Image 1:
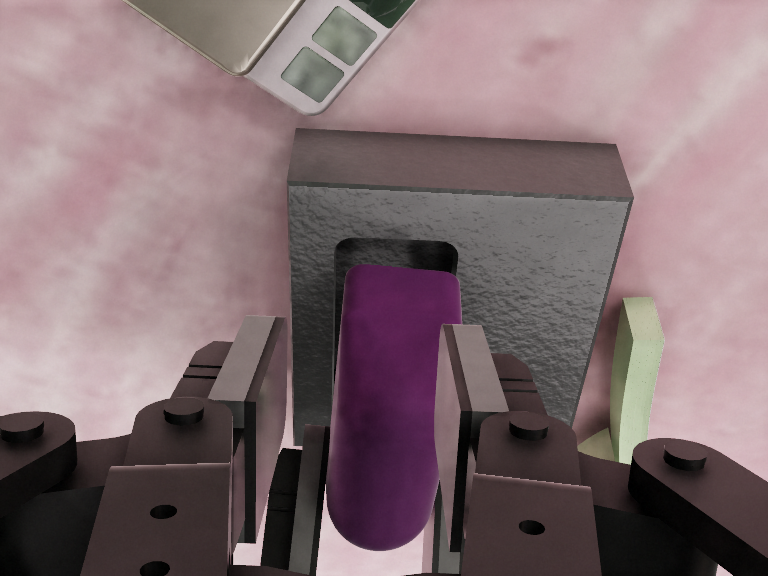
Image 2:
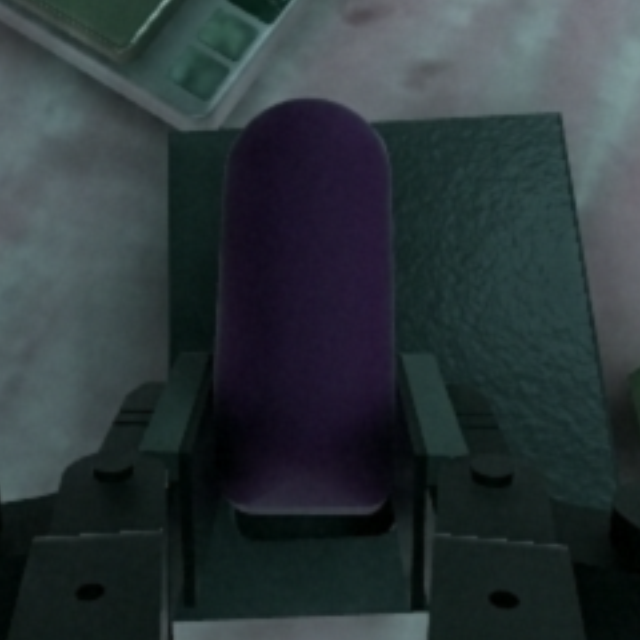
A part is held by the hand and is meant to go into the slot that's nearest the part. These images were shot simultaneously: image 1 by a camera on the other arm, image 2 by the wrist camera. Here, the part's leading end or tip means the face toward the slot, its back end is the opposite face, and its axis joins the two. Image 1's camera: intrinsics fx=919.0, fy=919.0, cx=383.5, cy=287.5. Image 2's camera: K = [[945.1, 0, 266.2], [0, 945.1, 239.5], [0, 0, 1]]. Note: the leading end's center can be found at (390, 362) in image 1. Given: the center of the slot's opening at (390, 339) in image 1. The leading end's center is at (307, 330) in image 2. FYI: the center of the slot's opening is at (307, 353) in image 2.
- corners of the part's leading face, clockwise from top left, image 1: (346, 260), (463, 271), (426, 448), (329, 439)
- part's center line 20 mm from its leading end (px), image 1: (388, 420)
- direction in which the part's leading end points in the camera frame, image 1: [0.03, -0.64, 0.77]
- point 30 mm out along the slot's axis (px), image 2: (308, 311)
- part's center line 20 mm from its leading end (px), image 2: (306, 298)
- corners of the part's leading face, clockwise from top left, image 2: (237, 169), (380, 168), (388, 516), (225, 513)
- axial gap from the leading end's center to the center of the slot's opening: 10.7 mm
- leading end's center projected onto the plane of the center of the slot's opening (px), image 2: (307, 344)
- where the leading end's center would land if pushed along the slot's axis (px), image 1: (390, 334)
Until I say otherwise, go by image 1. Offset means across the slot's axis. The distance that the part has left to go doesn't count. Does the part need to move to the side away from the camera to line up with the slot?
Yes
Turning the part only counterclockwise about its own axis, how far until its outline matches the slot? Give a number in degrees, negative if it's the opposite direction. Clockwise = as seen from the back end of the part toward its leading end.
3
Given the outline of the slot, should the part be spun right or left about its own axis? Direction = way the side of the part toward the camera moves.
left
